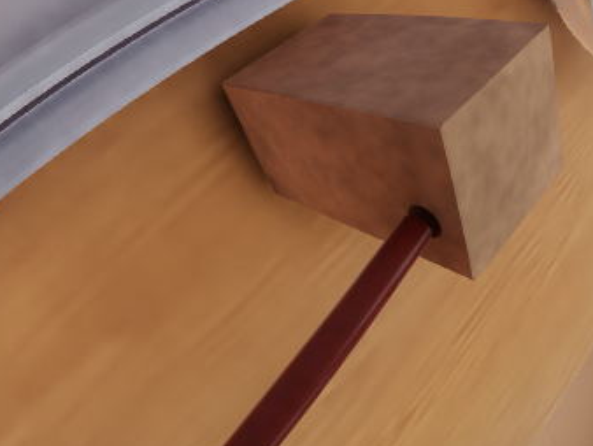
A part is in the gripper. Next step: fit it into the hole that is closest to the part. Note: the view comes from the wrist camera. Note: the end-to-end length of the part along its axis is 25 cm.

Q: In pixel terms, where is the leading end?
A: (416, 228)
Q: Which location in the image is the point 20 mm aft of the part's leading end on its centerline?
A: (358, 308)
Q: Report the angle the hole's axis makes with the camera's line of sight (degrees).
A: 60
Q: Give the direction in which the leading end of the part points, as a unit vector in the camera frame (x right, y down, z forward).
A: [0.58, -0.63, 0.52]
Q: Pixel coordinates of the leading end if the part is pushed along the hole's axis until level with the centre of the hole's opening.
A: (424, 220)
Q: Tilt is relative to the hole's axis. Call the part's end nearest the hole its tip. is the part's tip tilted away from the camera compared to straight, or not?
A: yes
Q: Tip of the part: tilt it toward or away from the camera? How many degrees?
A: Toward, 7°
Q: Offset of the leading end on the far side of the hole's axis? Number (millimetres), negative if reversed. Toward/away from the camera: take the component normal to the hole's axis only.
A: -0.4
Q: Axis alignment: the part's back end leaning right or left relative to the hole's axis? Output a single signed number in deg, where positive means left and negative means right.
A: -7
